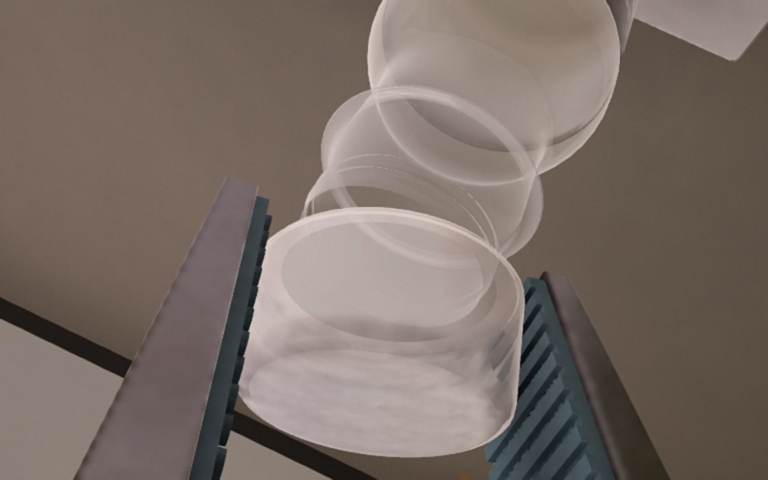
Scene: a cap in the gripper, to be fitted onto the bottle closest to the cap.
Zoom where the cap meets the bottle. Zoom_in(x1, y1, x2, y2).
zoom_in(140, 90, 520, 470)
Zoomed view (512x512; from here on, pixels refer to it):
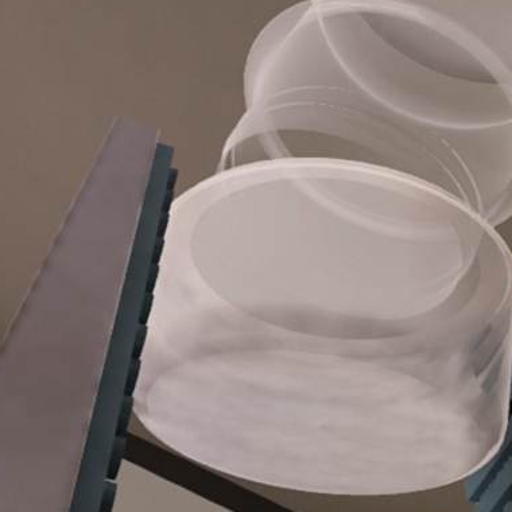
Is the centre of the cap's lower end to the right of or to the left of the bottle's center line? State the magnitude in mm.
right, 1.9 mm
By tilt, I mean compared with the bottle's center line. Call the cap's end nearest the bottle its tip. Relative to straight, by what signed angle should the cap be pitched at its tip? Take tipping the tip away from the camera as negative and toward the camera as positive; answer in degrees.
-2°
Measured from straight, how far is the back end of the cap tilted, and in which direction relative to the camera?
2°, away from the camera
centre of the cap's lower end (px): (333, 268)
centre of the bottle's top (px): (342, 214)
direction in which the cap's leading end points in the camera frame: [0.11, -0.80, 0.60]
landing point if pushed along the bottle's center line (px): (356, 220)
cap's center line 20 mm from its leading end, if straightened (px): (265, 409)
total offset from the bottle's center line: 1.9 mm
